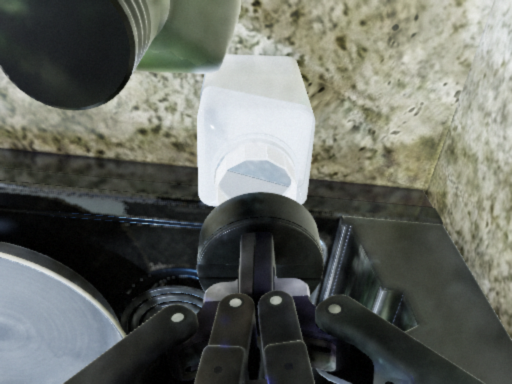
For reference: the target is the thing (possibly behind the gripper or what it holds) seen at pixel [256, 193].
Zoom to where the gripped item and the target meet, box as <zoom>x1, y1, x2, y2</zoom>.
<zoom>90, 50, 380, 340</zoom>
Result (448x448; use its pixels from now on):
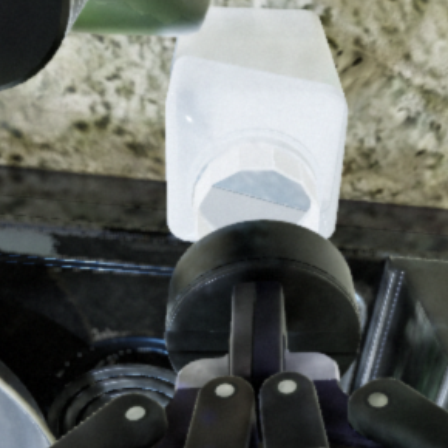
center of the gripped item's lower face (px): (260, 293)
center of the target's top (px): (256, 222)
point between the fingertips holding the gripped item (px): (261, 311)
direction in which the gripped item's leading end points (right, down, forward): [-0.04, -0.58, 0.82]
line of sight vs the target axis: 32°
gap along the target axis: 63.4 mm
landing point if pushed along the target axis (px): (255, 189)
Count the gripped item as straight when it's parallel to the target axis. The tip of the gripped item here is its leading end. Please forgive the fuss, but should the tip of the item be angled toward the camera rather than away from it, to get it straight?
No
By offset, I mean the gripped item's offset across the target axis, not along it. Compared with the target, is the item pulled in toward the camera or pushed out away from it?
Pulled in
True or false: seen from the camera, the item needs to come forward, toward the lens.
False
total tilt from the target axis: 4°
